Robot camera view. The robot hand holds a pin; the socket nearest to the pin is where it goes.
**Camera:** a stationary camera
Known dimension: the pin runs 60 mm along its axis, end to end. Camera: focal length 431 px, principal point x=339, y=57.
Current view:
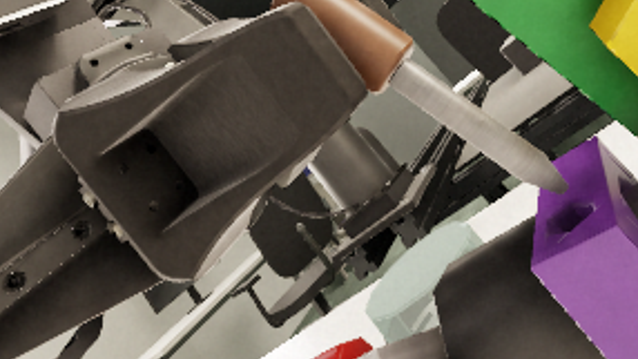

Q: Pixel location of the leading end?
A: x=565, y=190

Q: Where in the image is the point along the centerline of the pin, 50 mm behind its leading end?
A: x=328, y=21

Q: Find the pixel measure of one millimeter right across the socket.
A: 6.4

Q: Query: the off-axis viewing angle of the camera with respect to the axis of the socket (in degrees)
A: 69°

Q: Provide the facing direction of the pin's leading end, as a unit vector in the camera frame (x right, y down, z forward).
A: [0.79, 0.58, -0.22]

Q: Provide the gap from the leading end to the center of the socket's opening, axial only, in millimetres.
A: 2.4 mm

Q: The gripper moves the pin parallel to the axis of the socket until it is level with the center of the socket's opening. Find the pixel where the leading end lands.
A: x=575, y=202

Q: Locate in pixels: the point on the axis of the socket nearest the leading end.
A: x=558, y=202

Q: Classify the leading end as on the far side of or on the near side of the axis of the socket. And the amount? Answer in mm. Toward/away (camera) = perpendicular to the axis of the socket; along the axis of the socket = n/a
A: Far side, 2.6 mm

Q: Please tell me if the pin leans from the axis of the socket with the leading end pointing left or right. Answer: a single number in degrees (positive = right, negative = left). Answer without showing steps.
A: 14

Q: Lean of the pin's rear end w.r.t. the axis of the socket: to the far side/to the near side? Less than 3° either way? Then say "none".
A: none

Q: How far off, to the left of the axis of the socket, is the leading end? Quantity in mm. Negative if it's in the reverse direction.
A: -2.1

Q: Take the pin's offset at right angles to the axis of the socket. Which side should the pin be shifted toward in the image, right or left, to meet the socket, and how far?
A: Left, 2.1 mm
